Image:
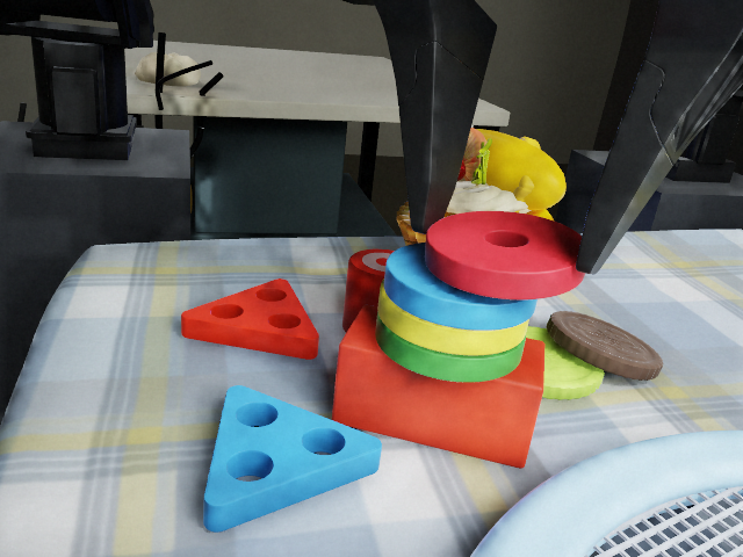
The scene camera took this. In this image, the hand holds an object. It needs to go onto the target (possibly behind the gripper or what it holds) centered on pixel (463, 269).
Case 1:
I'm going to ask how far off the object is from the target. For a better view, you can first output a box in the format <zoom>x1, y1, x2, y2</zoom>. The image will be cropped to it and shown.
<zoom>373, 90, 743, 460</zoom>
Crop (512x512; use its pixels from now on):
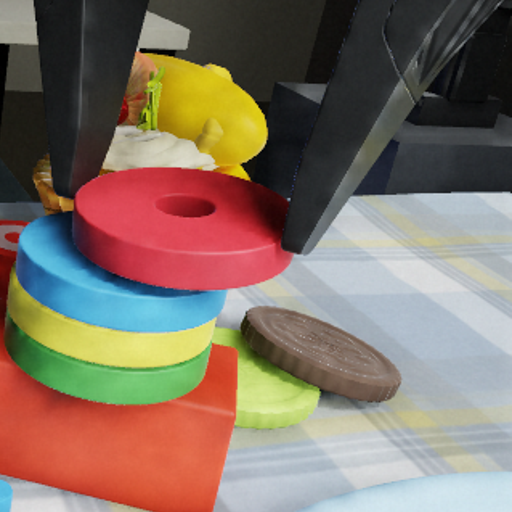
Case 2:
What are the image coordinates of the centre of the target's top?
(124, 248)
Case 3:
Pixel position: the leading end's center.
(180, 240)
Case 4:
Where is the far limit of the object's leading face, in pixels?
(185, 200)
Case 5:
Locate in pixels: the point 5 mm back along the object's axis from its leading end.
(183, 217)
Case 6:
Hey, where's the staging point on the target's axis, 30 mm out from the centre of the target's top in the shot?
(149, 106)
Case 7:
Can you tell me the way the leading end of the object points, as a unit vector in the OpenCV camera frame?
[-0.02, 0.90, 0.44]
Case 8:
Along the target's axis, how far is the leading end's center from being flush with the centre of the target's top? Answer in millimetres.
4.0 mm
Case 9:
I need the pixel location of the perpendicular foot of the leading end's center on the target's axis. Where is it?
(128, 230)
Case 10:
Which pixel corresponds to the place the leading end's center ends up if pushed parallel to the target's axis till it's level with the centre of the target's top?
(176, 258)
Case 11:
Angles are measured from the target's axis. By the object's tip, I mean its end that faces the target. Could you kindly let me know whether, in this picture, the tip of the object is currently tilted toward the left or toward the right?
The tip is tilted toward the right.
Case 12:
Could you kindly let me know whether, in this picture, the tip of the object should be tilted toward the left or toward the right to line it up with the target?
The tip should be tilted toward the left.
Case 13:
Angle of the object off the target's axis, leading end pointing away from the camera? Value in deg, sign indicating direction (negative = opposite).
3
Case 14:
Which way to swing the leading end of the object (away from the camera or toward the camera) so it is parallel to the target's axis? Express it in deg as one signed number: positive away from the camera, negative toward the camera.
-3
